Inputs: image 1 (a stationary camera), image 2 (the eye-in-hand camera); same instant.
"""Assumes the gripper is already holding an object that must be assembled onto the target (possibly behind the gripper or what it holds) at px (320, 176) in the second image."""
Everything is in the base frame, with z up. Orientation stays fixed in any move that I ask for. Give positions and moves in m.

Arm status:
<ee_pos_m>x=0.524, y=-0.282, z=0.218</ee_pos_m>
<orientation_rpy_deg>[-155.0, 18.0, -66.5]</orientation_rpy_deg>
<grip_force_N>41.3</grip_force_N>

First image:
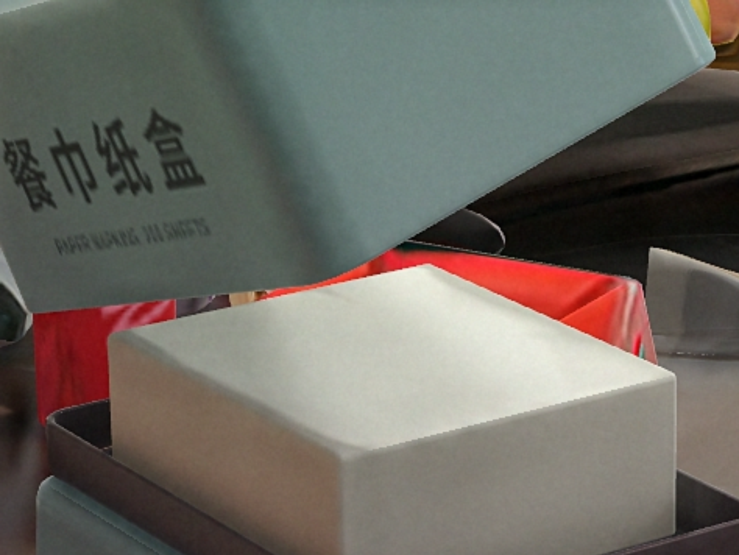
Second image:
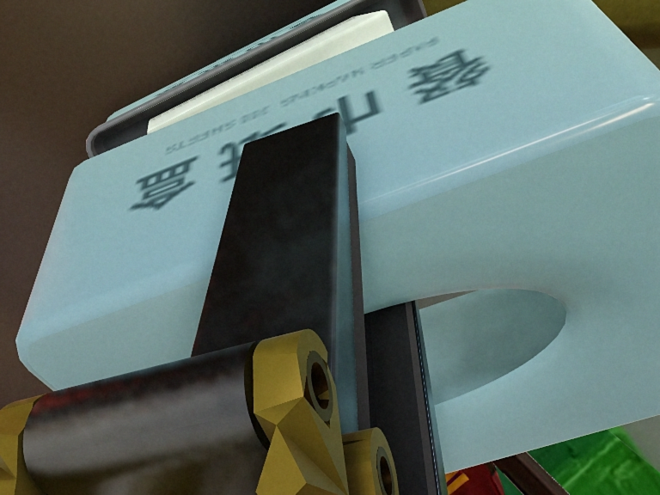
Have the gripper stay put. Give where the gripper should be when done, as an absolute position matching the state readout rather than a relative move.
x=0.524, y=-0.282, z=0.218
